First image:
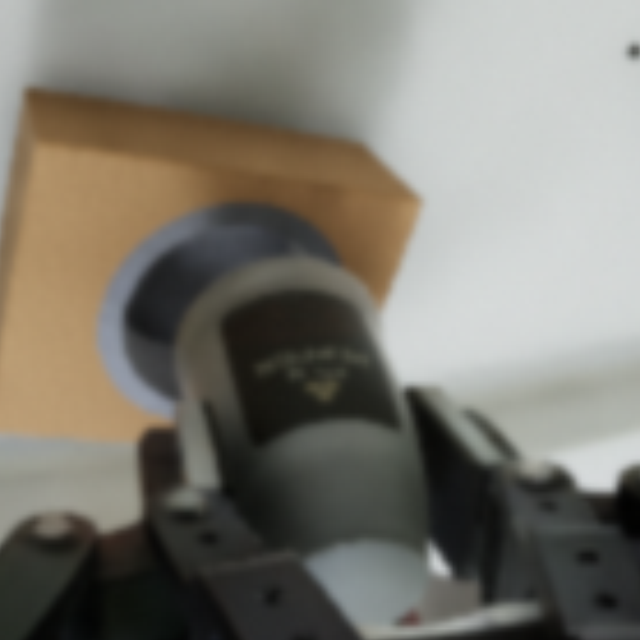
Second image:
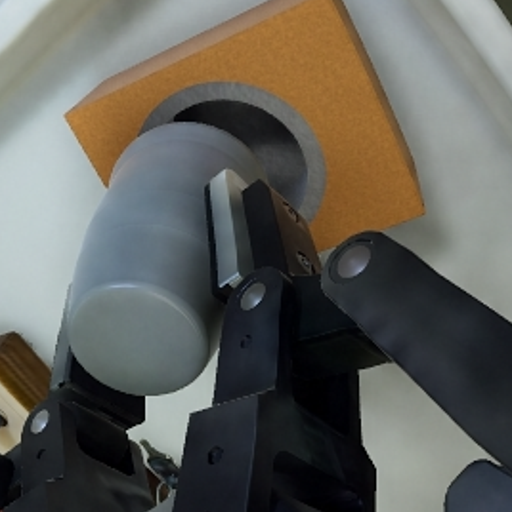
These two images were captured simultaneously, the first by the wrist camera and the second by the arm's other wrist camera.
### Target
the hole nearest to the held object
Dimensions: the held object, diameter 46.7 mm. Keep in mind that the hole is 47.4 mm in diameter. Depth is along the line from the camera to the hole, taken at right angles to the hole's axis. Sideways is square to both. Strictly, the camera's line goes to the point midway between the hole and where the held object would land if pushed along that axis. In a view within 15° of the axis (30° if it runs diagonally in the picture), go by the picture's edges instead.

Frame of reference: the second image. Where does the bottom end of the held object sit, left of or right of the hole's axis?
Left
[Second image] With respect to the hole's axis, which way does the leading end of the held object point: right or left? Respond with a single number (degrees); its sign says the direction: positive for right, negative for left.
-3
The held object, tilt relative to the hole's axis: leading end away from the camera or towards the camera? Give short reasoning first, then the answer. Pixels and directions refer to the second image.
If it were straight, the held object would be seen about 32° from end-on
It's seen about 25° from end-on
Its back end leans 32 - 25 = 7° towards the camera, so its leading end points away from the camera
Final answer: Away
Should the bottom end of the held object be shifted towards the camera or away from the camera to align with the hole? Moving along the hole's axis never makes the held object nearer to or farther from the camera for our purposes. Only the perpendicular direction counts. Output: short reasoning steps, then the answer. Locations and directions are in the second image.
The second image: leading end at (189, 198), hole at (227, 175)
The first image: leading end at (278, 347), hole at (226, 321)
Let g be the gap along the axis, d the offset away from the second image's camera, and s the offset to the right in the second image
s ≈ -7.4 mm
In the second image it looks 10.1 mm out along the axis: 0.48 g + 0.88 d + 0.04 s = 10.1
In the first image it looks 10.3 mm out along the axis: 0.59 g - 0.06 d - 0.8 s = 10.3
Solving: g = 8.2 mm, d = 7.4 mm
Final answer: Towards
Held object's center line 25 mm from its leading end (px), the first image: (299, 419)
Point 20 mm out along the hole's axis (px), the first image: (251, 372)
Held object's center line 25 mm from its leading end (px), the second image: (175, 237)
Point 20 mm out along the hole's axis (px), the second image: (214, 208)
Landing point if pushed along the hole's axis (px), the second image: (195, 185)
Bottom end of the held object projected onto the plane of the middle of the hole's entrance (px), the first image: (267, 327)
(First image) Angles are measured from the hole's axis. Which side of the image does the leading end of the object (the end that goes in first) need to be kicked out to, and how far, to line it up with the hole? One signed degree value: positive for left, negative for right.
7°
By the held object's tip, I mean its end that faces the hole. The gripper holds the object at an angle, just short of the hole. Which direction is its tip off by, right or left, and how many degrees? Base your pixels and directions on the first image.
Right, 7 degrees
